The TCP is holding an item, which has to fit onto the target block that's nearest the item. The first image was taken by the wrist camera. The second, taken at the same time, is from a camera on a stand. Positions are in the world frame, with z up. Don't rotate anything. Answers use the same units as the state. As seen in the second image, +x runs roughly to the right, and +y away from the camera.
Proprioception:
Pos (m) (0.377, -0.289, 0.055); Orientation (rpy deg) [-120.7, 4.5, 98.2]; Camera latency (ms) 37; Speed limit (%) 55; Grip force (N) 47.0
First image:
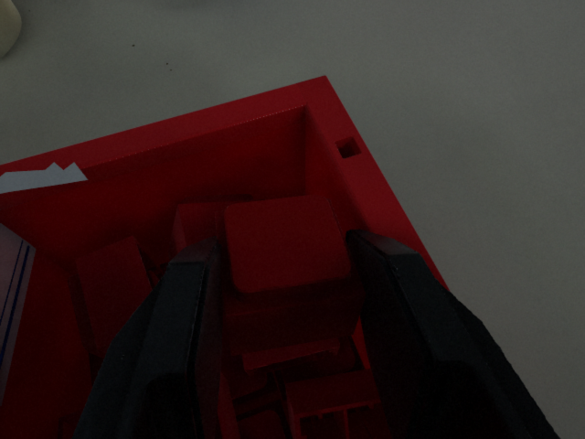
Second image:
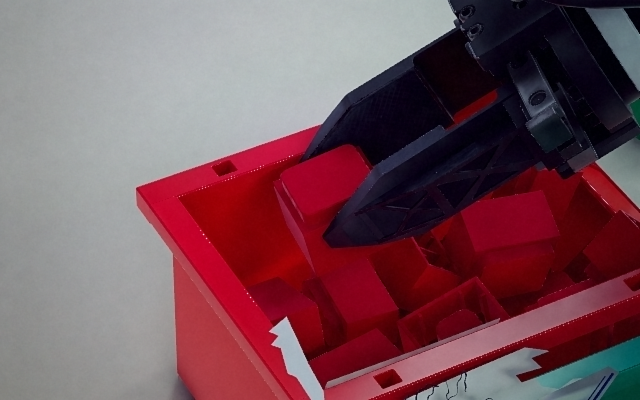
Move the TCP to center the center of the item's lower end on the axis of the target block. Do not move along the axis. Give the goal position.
(0.381, -0.289, 0.055)
